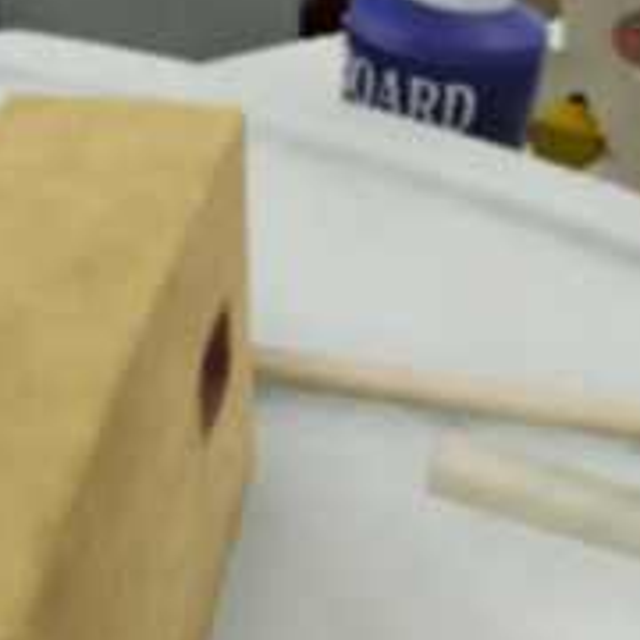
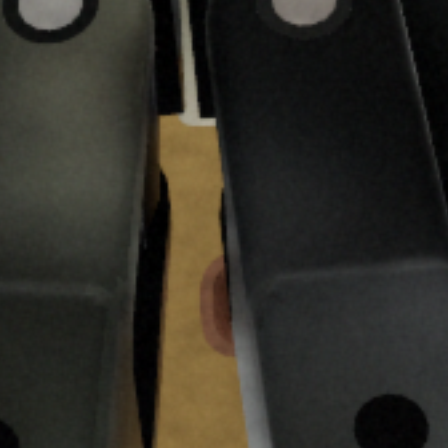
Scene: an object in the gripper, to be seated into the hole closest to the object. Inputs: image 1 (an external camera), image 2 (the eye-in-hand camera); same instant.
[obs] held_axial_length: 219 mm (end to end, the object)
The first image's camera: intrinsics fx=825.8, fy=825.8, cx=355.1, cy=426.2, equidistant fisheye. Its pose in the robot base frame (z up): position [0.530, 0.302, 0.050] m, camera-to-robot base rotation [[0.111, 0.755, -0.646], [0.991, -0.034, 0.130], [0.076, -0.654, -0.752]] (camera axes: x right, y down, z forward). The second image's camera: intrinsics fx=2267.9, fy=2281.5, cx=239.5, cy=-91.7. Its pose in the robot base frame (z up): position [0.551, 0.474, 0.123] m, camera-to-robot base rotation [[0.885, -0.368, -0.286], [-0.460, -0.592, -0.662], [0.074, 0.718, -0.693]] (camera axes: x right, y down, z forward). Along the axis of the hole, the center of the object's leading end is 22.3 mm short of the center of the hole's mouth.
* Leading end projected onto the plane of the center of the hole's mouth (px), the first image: (219, 426)
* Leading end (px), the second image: (207, 102)
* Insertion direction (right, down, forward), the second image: [0.23, 0.66, 0.71]
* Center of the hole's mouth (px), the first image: (215, 372)
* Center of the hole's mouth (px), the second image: (262, 297)
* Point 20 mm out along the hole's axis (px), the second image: (216, 181)

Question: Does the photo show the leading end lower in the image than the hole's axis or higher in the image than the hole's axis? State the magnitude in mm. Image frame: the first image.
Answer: Lower, 5.3 mm

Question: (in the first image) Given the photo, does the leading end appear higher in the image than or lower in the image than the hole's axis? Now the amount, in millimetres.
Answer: Lower, 5.3 mm

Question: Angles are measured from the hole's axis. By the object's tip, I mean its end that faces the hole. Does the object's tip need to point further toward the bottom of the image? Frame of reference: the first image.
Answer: Yes

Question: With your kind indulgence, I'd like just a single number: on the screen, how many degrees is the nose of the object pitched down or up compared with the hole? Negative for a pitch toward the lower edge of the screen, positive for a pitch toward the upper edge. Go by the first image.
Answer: +9°

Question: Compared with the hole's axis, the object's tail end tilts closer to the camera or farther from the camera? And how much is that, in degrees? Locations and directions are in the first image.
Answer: Closer, 7°
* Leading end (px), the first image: (434, 460)
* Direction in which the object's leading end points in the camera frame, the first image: [-0.94, -0.30, 0.16]
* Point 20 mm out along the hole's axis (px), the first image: (422, 403)

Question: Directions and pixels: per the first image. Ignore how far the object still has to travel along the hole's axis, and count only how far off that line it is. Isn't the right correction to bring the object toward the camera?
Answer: Yes

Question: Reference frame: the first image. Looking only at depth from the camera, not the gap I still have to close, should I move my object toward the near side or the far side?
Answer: Toward the near side.
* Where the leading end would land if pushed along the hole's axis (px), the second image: (258, 234)
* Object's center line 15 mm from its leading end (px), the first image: (574, 504)

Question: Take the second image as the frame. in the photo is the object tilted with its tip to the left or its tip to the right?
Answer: left
